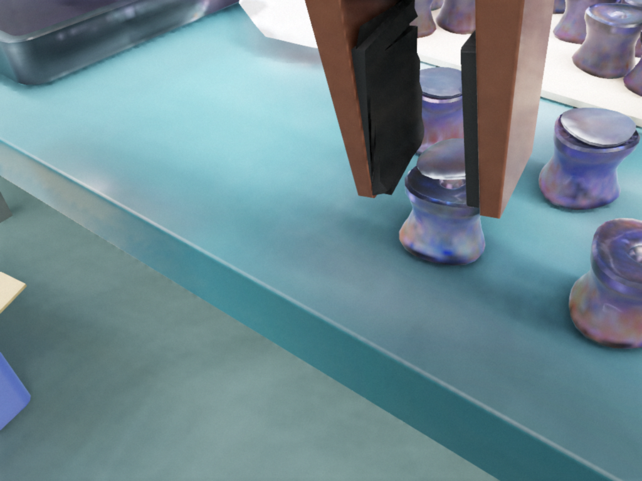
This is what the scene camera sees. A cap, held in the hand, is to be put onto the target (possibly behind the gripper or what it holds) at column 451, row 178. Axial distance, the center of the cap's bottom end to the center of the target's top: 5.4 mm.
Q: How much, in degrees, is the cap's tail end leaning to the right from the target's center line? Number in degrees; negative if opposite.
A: -8

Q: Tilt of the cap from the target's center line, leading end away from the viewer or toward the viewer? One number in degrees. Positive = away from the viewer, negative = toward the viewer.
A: -5

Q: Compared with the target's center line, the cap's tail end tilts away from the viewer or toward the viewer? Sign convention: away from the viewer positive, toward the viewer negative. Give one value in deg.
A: 5
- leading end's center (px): (456, 161)
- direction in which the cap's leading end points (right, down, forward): [0.15, 0.80, 0.58]
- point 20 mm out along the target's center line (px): (461, 109)
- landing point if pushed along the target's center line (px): (453, 178)
